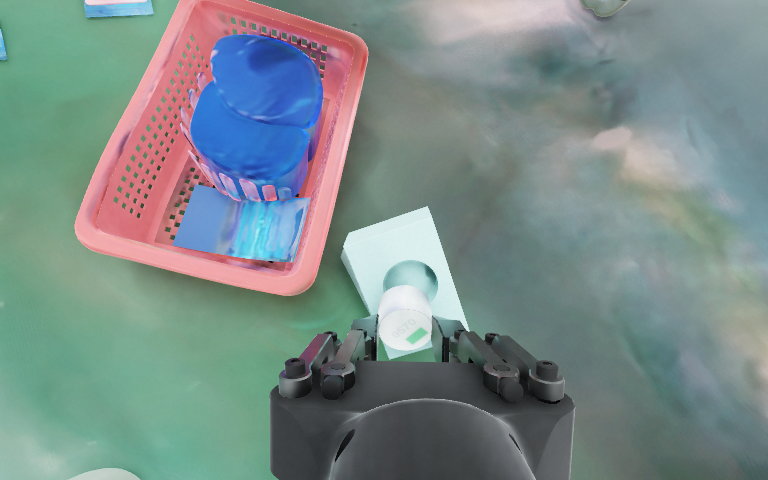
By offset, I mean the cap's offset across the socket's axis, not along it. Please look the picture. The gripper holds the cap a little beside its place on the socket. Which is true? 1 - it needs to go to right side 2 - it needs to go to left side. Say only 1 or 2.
1
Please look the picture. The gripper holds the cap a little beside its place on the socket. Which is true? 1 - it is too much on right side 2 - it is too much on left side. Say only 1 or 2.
2
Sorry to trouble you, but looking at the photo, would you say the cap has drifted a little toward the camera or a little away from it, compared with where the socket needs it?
away
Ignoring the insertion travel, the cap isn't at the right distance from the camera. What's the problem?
It's too far from the camera.
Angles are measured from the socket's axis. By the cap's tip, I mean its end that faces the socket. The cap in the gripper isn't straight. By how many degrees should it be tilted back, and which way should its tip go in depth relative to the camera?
12°, tip away from the camera
